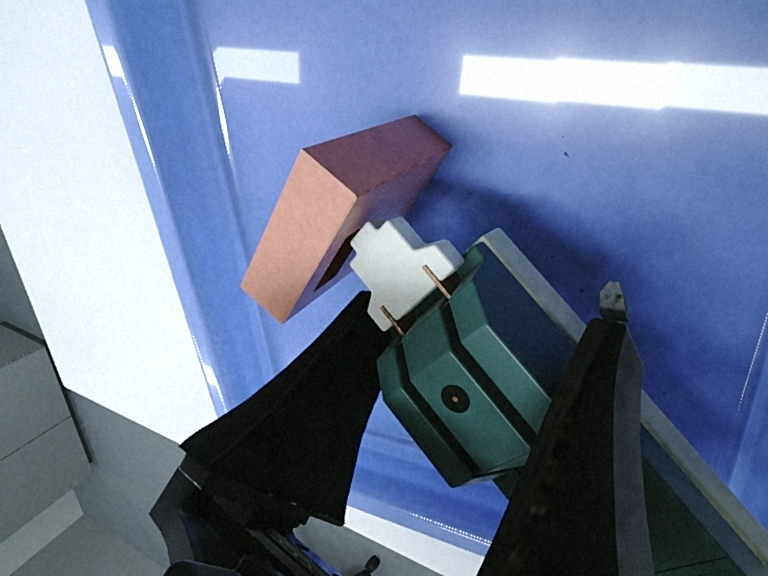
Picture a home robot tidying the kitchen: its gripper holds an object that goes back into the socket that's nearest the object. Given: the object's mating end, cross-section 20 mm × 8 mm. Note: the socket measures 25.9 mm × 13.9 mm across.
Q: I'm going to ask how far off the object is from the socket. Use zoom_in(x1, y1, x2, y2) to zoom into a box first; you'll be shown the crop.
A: zoom_in(210, 90, 550, 430)
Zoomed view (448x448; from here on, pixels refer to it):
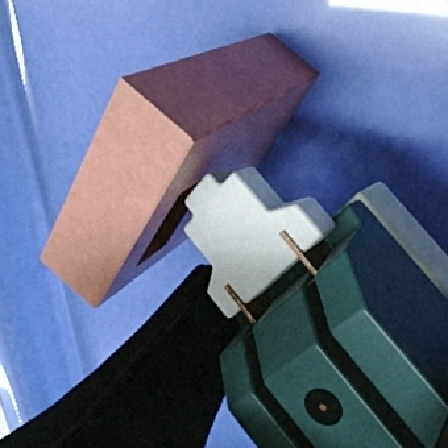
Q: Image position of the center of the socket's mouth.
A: [171, 221]
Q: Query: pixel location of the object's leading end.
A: [205, 183]
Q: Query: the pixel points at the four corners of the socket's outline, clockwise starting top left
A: [179, 193], [210, 173], [165, 245], [134, 268]
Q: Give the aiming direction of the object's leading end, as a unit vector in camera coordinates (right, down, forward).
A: [-0.63, -0.77, 0.14]
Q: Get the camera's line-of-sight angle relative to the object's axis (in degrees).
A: 75°
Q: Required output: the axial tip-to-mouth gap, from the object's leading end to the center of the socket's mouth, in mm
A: 2 mm
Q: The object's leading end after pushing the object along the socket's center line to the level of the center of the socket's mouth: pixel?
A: [197, 177]
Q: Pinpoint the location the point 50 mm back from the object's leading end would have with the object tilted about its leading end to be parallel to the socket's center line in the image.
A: [381, 335]
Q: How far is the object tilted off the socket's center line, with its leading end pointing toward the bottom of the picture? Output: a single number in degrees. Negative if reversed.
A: -10
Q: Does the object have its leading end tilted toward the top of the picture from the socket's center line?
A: Yes
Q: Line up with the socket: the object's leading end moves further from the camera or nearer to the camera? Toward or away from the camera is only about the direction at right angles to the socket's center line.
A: Further
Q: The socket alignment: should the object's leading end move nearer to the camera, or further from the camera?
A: Further
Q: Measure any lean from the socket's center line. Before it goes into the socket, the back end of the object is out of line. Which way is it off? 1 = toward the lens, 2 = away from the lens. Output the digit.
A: 1
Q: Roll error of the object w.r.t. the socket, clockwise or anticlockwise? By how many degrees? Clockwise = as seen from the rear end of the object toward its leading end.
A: Clockwise, 3°
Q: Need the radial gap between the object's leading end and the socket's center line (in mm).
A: 16 mm
